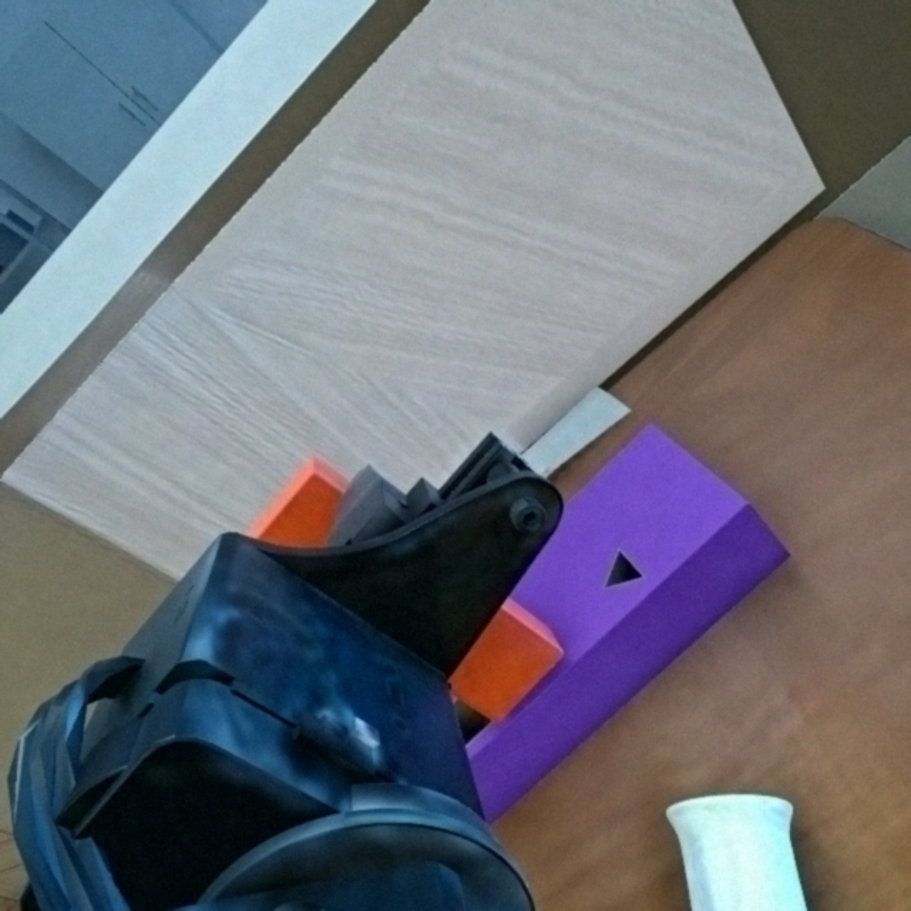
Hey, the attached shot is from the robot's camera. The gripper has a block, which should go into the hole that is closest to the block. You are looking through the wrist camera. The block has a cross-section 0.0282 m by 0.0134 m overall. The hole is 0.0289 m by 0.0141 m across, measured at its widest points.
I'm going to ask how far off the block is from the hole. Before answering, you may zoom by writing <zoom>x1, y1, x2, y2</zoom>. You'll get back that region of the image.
<zoom>190, 360, 710, 880</zoom>
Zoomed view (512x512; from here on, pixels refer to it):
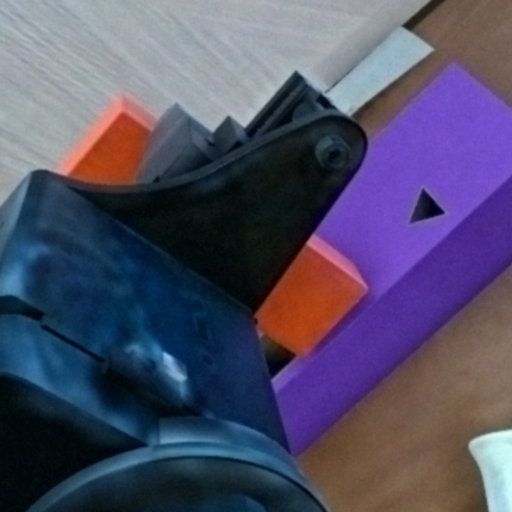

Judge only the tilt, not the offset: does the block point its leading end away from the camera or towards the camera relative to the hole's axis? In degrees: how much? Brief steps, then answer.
Leading end at (329, 310)
50 mm back along its center line: (200, 221)
If it were straight, that would be at (218, 251)
The difference has a component of 36.3 px away from the camera
At about 2.54 px/mm, that's 36.3 / 2.54 = 14.3 mm
Its back end leans asin(14.3 / 50) = 17° that way, so its leading end points towards the camera
=> towards, 17 deg

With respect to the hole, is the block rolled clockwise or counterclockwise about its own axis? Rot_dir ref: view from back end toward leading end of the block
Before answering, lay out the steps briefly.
Across its leading end, its midline runs from (297, 344) to (362, 276)
Matched to the hole, that would run from (297, 343) to (362, 277)
So it's rolled about 2° counterclockwise
=> counterclockwise

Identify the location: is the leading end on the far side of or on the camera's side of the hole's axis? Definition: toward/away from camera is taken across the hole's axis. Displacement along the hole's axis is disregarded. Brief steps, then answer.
Leading end at (329, 310), hole at (284, 340)
Gap along the axis ≈ 4.1 mm
Pushed straight in, it lands at (337, 314)
Its miss has a component of 38.7 px towards the camera
Scale that way ≈ 2.64 px/mm
Offset = 38.7 / 2.64 = 14.7 mm
=> camera's side

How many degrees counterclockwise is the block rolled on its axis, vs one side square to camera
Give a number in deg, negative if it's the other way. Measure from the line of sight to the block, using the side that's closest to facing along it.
-20

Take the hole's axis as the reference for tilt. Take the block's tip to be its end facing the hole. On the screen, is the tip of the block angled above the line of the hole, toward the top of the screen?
No

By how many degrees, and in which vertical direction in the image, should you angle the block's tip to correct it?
6° up
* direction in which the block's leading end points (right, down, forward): [0.73, 0.59, 0.35]
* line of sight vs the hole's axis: 40 deg
